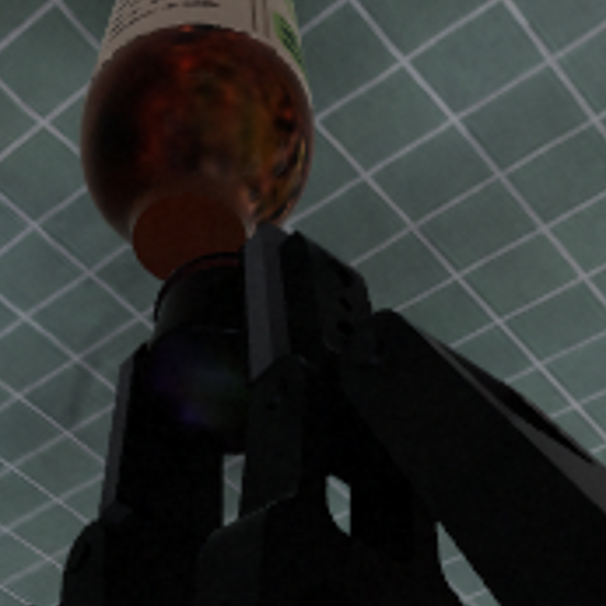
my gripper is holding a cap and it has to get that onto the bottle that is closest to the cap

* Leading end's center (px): (236, 321)
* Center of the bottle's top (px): (189, 242)
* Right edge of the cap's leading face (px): (319, 332)
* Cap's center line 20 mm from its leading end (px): (221, 391)
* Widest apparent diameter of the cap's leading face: 166 px
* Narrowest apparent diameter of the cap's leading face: 133 px
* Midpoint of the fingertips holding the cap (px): (230, 337)
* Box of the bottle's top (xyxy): [131, 194, 247, 287]
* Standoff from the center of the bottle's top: 22.7 mm
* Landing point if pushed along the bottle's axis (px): (235, 250)

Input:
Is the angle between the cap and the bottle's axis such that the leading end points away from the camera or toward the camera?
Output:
Away

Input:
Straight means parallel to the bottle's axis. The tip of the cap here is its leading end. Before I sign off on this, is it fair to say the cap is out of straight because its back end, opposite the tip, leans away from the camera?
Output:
No

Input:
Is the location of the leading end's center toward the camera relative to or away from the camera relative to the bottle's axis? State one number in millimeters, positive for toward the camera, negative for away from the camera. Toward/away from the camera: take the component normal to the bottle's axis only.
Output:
-2.0

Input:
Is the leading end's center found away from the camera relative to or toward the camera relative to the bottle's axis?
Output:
Away

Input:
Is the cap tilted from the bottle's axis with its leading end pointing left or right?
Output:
Right

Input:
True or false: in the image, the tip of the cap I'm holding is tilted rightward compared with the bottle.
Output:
True
